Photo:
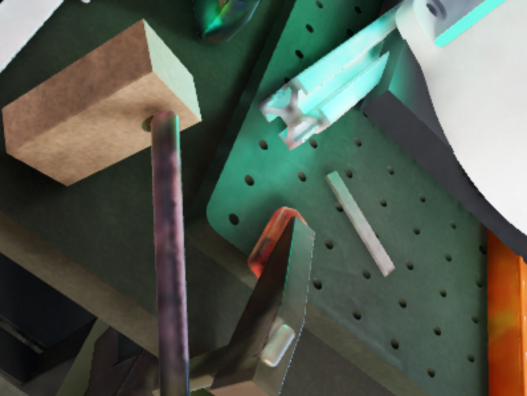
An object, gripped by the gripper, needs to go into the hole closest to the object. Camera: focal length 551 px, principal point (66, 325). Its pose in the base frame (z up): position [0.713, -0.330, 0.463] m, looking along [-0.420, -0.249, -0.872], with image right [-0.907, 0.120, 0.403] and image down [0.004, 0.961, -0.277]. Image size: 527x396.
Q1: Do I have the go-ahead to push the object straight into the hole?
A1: Not yet. Tilt the object's tail end 8° right and 5° toward the camera, pivoting on its leading end. Move the object 3 mm left and 9 mm away from the camera. Then guide it straight in.
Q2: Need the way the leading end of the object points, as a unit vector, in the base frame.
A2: [-0.05, -0.99, 0.15]
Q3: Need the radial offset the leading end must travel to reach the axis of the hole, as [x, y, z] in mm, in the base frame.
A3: [-2.9, 0.0, -8.7]
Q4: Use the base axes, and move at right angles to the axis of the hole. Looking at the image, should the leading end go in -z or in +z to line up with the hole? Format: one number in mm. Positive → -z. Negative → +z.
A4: 9
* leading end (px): (164, 115)
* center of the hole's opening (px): (156, 123)
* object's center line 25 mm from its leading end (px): (167, 187)
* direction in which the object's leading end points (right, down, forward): [-0.01, -0.99, 0.13]
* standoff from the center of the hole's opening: 3 mm
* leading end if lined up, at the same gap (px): (157, 131)
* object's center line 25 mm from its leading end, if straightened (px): (177, 182)
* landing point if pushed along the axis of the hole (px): (163, 106)
